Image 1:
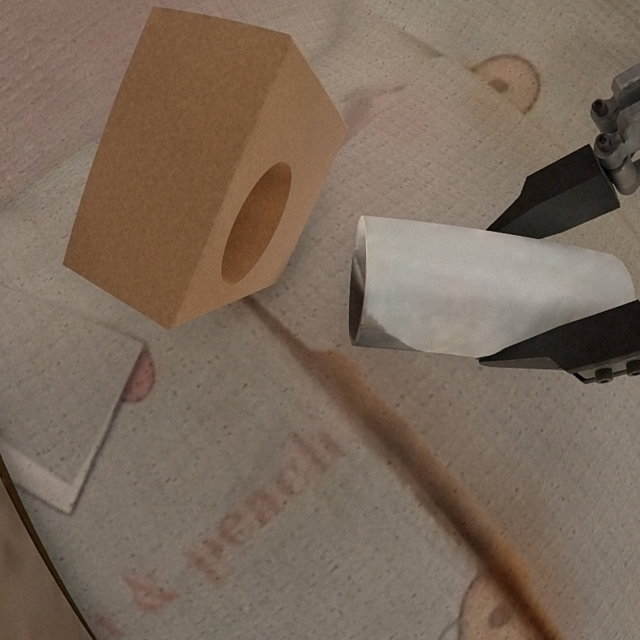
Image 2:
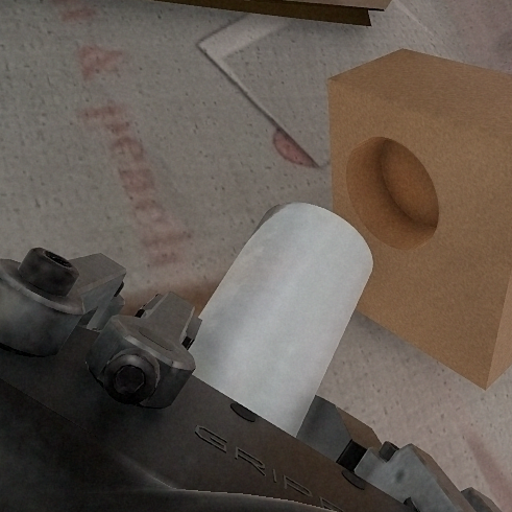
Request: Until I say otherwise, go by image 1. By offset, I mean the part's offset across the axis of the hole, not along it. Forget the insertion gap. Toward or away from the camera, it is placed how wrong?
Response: Too far away from the camera
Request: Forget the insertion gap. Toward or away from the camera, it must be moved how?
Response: Toward the camera
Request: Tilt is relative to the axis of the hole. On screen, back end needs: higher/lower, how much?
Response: Lower, 23°
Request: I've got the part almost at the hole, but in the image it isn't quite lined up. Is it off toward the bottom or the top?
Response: bottom
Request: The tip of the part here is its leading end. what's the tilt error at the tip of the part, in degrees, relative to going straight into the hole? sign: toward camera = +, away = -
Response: +10°
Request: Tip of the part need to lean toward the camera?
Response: No
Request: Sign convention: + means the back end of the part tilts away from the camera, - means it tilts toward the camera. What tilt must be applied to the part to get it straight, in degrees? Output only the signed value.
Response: -10
